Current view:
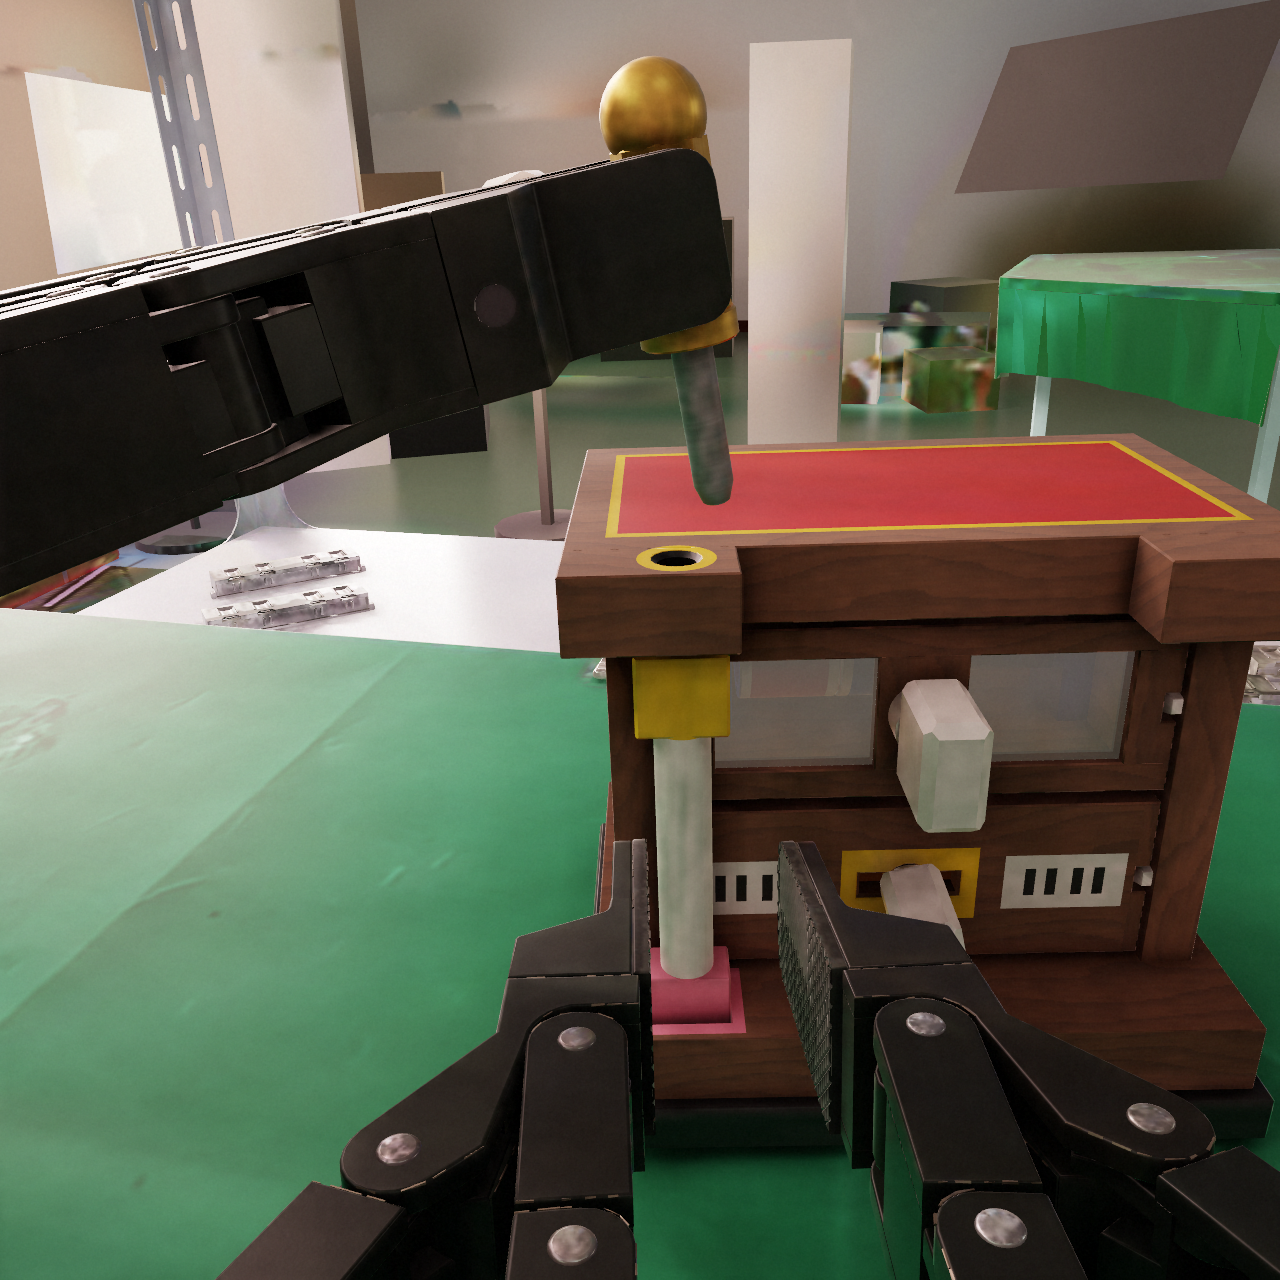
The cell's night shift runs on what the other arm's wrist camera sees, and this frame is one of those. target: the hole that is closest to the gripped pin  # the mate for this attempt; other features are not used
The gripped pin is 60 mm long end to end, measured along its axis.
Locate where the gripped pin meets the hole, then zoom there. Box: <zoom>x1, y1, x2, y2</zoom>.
<zoom>450, 280, 850, 680</zoom>
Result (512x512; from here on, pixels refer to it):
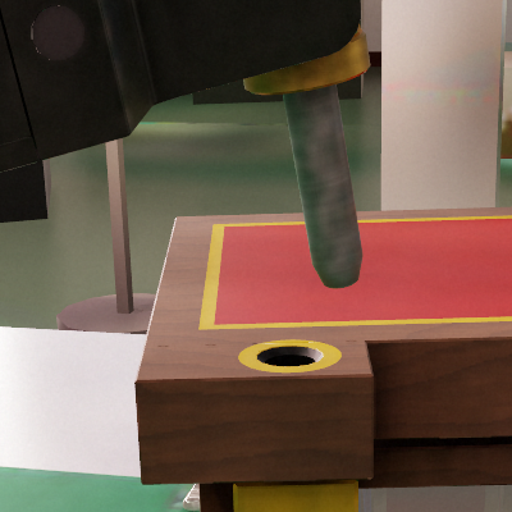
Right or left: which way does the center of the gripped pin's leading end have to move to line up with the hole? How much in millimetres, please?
6.4 mm left
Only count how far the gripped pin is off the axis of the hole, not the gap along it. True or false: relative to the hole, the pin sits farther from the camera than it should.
False
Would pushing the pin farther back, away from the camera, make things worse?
No
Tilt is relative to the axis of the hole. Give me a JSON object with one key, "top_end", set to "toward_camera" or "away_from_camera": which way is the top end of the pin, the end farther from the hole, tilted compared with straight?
{"top_end": "toward_camera"}
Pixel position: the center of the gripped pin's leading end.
(341, 283)
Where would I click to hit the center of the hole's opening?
(289, 355)
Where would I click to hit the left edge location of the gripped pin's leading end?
(320, 286)
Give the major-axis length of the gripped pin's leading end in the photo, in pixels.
43
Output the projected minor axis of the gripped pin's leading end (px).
14
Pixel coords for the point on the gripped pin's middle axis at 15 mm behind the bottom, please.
(320, 158)
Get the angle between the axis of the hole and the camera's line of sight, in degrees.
72
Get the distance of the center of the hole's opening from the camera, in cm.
17.8 cm
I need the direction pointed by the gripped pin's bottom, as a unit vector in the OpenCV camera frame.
[0.18, 0.89, 0.43]
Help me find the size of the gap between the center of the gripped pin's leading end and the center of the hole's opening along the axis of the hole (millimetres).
11.6
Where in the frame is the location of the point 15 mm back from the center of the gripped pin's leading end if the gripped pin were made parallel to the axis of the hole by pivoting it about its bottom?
(340, 154)
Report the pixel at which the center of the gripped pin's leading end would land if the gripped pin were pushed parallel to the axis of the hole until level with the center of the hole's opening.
(342, 376)
